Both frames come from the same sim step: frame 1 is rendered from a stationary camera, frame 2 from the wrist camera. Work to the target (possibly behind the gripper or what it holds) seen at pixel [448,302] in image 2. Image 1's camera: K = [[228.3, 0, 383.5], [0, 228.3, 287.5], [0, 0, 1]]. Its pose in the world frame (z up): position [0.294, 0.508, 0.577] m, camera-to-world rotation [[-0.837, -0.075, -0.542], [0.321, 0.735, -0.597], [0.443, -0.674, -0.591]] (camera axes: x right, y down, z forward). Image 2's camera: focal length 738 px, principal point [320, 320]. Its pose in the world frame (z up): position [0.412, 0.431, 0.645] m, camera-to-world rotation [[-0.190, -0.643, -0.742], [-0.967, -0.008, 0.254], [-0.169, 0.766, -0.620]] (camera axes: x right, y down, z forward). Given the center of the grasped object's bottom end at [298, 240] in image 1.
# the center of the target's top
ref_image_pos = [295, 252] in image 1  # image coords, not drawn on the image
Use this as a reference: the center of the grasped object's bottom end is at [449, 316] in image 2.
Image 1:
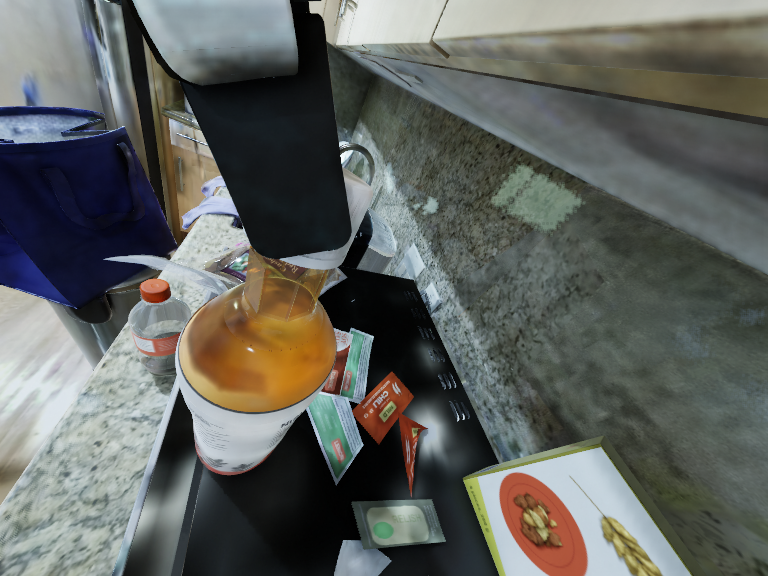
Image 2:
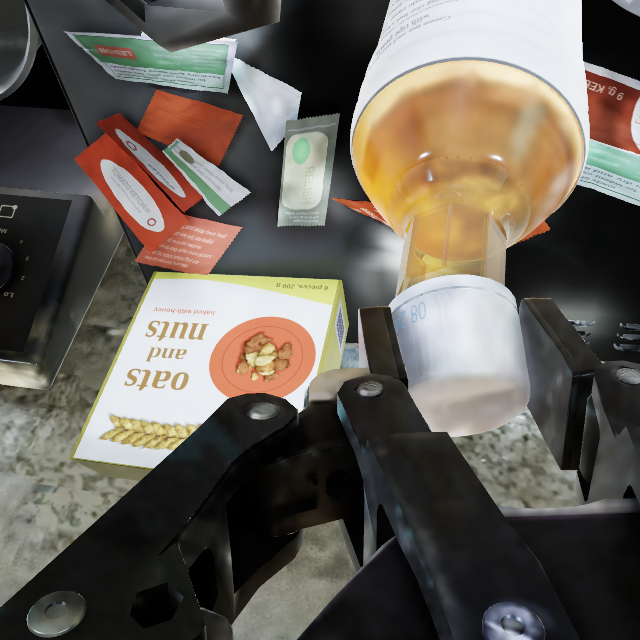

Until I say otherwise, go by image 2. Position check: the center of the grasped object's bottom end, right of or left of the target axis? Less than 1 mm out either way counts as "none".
none
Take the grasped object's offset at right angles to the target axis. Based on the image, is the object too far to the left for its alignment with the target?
No
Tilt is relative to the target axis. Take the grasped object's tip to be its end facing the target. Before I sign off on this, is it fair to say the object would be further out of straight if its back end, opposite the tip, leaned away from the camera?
Yes
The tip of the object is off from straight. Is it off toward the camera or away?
toward
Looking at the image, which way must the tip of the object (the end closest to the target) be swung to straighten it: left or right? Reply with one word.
right
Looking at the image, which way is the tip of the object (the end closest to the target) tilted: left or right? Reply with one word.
left
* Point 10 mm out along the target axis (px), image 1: [302, 227]
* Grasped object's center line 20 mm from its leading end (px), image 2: [459, 390]
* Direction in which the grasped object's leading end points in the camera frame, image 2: [-0.01, -0.81, 0.59]
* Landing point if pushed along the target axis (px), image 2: [450, 302]
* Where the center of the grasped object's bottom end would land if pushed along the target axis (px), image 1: [295, 251]
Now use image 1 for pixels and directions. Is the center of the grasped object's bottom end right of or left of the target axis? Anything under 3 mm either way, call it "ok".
ok
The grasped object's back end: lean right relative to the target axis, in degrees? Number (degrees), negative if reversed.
3
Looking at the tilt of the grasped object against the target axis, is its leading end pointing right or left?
Left
